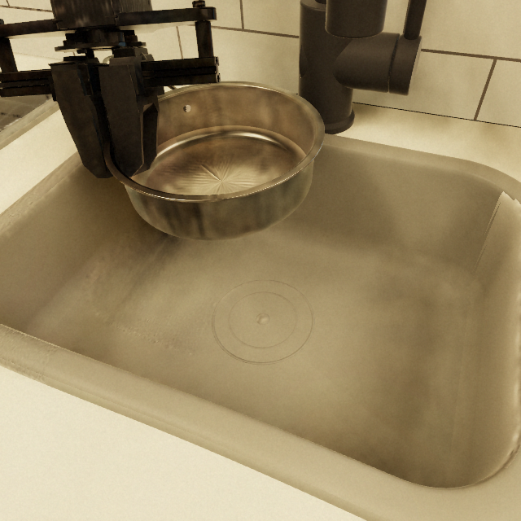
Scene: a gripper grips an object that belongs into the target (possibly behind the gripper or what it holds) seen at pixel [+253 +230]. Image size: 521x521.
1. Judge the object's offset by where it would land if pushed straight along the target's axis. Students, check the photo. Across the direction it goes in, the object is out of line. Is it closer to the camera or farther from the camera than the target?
Farther

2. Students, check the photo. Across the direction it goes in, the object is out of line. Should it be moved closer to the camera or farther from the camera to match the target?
Closer

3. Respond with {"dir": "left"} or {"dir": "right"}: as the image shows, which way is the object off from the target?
{"dir": "left"}

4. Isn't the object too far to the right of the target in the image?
No
